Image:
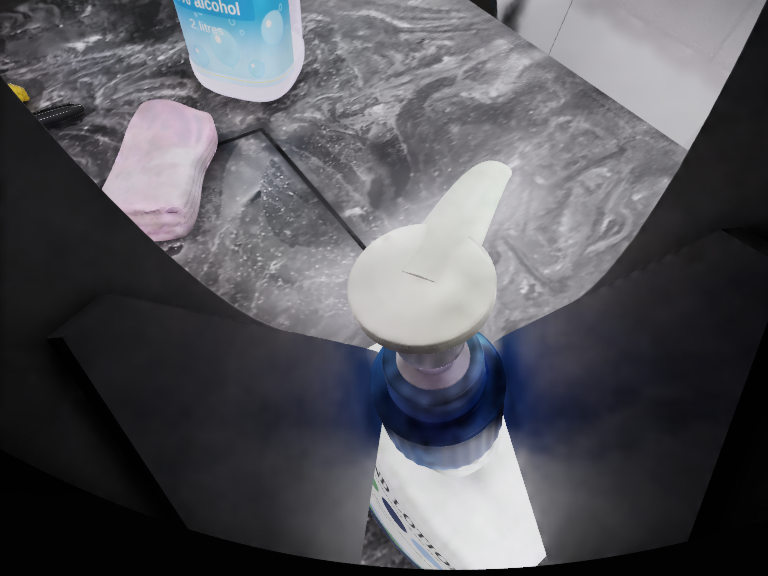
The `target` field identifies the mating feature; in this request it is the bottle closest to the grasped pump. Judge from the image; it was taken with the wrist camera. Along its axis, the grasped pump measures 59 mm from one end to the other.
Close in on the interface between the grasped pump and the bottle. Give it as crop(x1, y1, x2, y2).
crop(370, 186, 760, 576)
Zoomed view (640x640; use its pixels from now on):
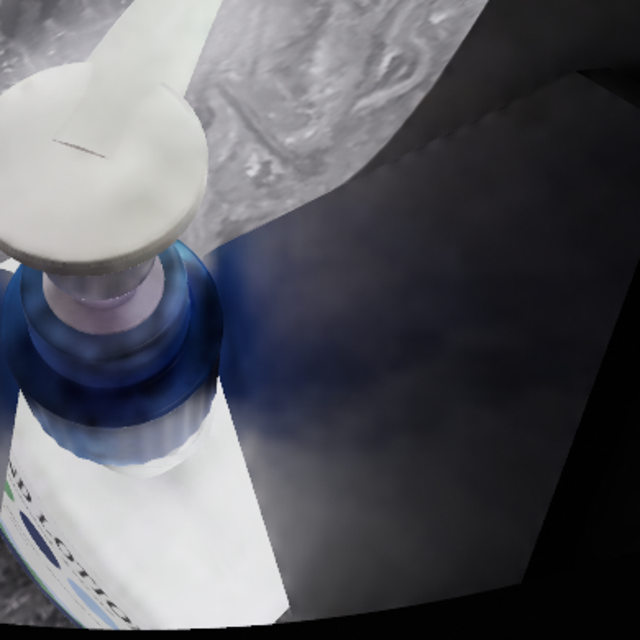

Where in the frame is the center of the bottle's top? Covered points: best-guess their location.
(148, 394)

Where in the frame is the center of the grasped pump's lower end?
(118, 367)

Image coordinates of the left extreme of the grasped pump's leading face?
(22, 373)

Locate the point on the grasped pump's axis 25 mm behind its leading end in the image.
(107, 298)

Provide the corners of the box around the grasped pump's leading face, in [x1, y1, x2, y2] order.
[23, 280, 218, 467]

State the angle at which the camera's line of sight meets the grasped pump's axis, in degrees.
20

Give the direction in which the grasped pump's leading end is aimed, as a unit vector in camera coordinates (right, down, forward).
[0.17, 0.58, 0.80]

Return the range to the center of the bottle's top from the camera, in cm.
14.7 cm

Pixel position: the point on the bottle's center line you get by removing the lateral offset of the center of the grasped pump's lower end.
(191, 349)

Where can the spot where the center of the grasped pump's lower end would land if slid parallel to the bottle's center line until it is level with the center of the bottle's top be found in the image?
(87, 409)

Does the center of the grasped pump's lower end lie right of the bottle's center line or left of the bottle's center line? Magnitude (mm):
12 mm left

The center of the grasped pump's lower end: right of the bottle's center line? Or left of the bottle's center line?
Left

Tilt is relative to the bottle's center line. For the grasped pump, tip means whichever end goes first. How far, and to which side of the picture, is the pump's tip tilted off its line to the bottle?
15° to the right

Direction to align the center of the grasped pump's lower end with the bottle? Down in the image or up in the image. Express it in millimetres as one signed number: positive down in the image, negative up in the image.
-3

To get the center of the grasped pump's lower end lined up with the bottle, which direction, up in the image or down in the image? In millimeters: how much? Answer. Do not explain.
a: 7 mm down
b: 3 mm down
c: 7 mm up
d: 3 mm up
d

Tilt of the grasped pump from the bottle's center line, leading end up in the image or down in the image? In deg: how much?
4 degrees down

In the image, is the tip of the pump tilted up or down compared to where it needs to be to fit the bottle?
down
